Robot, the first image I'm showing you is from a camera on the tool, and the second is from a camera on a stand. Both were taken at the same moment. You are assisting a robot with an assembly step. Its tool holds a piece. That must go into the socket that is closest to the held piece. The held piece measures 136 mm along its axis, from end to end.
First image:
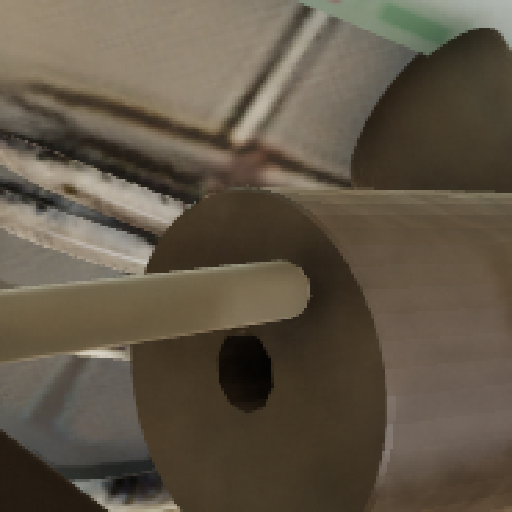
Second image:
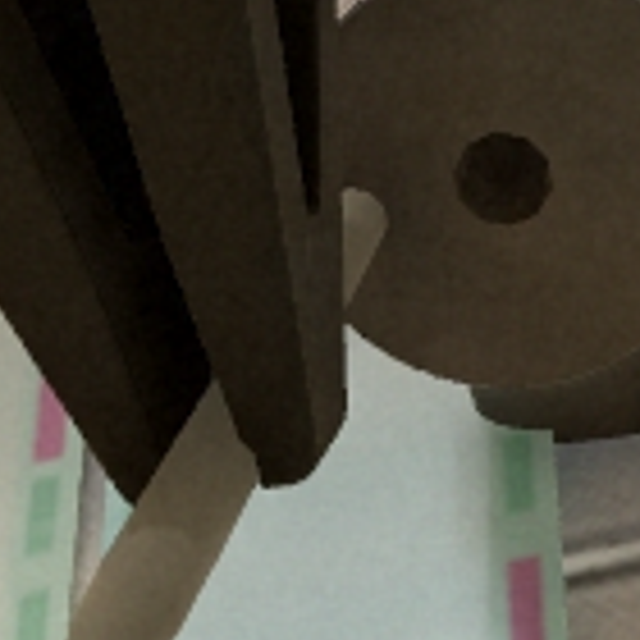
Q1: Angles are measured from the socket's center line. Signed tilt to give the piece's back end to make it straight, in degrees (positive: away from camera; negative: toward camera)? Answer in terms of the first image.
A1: +2°
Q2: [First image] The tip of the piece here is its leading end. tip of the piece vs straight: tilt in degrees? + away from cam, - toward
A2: +2°
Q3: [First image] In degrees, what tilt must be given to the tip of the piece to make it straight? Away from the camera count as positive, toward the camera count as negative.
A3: -2°
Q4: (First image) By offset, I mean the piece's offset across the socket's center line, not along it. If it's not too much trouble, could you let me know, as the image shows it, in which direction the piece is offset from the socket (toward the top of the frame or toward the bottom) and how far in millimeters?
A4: Toward the top of the frame, 7.4 mm
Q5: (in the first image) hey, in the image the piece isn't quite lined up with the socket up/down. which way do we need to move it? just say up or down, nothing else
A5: down
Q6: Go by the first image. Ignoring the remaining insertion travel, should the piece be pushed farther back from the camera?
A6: Yes.
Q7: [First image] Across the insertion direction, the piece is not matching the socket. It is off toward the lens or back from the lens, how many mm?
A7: Toward the lens, 9.6 mm.
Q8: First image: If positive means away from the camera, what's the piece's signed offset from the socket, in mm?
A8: -9.6 mm
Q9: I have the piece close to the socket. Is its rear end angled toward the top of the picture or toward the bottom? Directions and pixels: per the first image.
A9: Bottom
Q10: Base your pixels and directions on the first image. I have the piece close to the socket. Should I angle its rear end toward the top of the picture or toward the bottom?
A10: Top
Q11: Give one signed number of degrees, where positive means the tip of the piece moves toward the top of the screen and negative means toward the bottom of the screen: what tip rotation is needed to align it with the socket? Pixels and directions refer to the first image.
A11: -3
